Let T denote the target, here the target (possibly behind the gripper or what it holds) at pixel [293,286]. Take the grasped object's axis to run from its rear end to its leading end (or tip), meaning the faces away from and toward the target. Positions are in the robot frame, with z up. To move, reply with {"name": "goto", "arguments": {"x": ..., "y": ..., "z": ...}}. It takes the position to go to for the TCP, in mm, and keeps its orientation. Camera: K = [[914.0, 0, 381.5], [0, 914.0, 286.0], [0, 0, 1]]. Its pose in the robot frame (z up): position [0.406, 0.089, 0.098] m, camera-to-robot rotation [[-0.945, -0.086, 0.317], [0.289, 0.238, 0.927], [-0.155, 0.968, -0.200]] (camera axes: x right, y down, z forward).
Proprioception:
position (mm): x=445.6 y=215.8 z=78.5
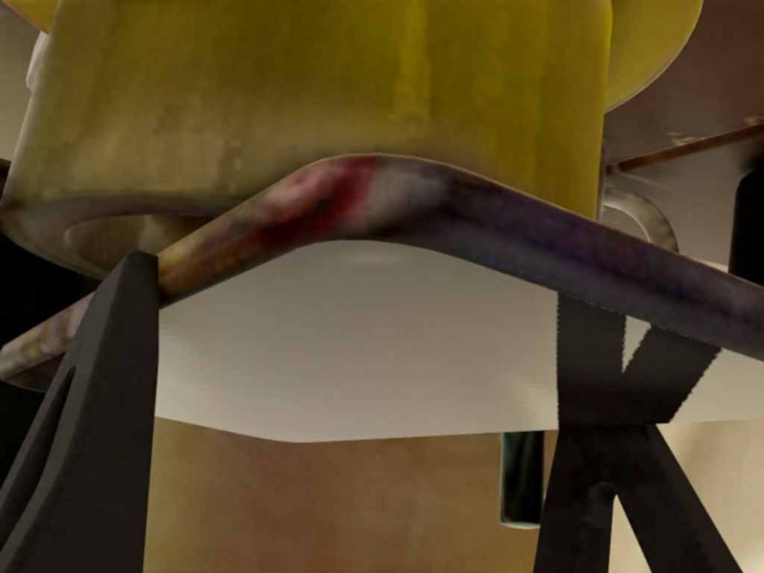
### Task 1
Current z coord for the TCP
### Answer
78.5

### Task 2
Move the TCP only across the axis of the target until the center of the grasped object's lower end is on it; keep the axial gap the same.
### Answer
{"name": "goto", "arguments": {"x": 448.7, "y": 208.2, "z": 78.5}}
